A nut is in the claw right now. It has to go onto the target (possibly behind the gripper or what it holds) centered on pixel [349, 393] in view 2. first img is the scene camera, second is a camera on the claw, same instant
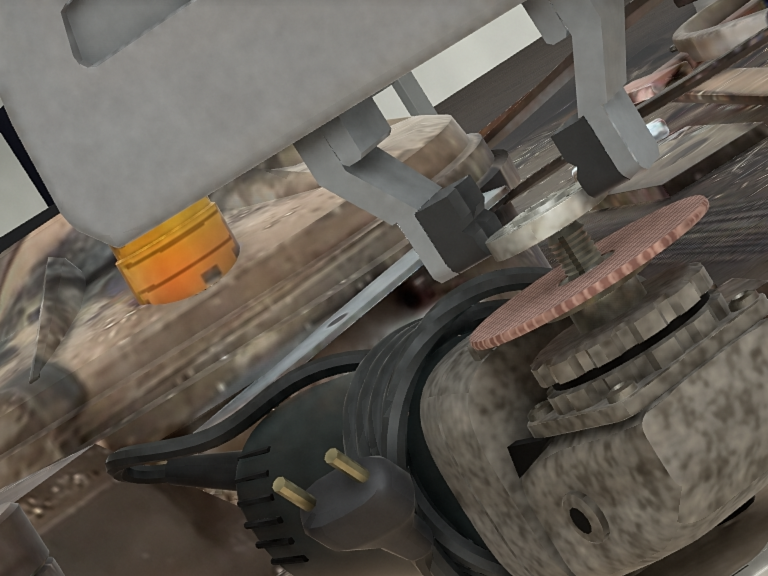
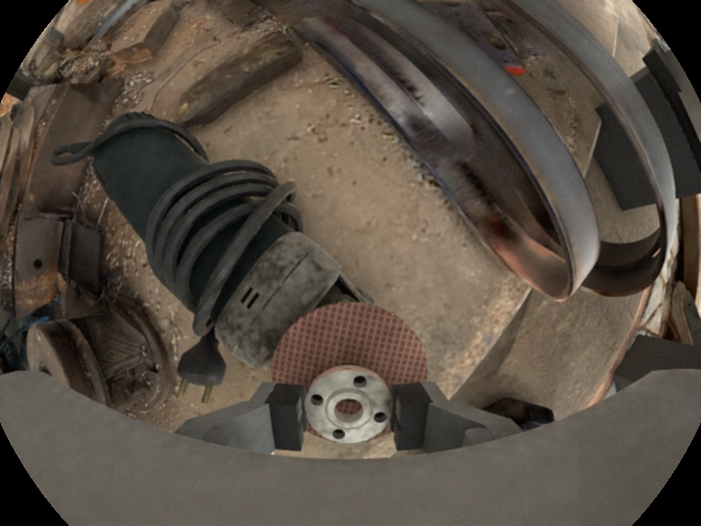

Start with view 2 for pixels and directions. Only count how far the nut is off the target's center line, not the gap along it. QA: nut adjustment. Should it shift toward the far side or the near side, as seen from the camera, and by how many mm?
Near side, 3.3 mm
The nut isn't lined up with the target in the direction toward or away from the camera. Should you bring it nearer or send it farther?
Nearer
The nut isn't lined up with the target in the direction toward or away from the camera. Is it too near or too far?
Too far
